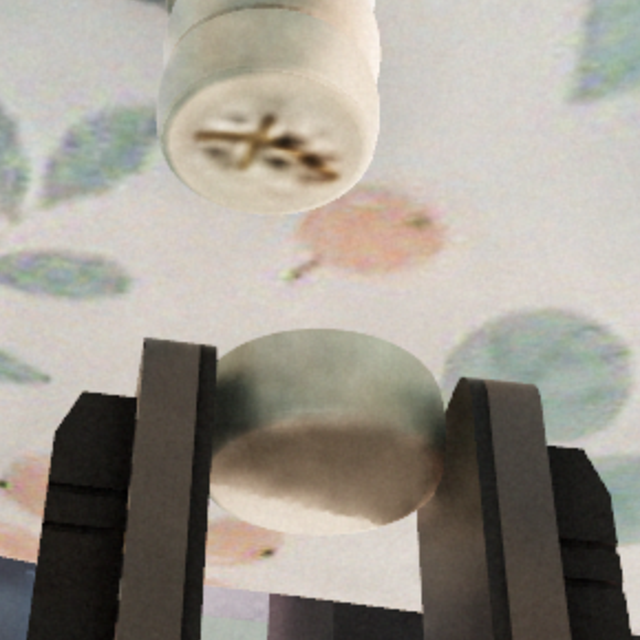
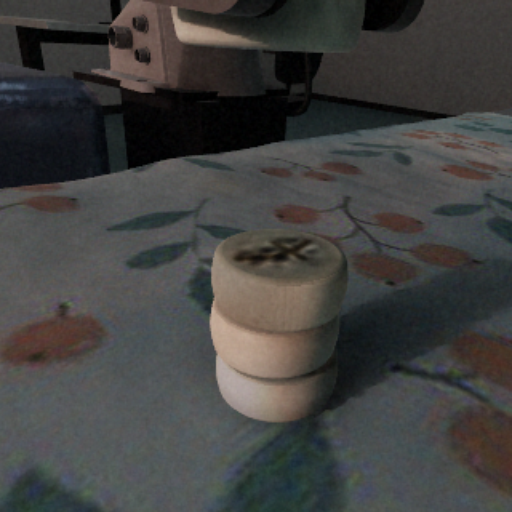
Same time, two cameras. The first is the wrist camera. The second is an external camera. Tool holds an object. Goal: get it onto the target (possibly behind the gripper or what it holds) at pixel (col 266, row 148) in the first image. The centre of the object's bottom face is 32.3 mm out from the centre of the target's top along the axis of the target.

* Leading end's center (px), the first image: [319, 392]
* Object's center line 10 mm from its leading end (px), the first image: [318, 479]
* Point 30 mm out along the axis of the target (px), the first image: [252, 369]
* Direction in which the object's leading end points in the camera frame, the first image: [0.03, -0.83, 0.55]
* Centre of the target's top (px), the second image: [281, 251]
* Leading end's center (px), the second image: [268, 48]
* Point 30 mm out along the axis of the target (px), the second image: [293, 66]
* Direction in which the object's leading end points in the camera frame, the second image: [-0.04, 0.88, 0.47]
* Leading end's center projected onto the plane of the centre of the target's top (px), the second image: [260, 263]
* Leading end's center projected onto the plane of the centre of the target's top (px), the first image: [327, 152]
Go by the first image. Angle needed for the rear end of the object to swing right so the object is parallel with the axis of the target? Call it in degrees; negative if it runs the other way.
-1
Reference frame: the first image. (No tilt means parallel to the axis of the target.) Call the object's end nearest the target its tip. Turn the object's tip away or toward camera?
away
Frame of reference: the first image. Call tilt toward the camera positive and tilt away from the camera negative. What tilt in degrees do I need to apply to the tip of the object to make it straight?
-2°
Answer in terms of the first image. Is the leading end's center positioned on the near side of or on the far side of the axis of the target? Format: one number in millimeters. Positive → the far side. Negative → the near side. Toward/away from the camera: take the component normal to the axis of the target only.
0.2
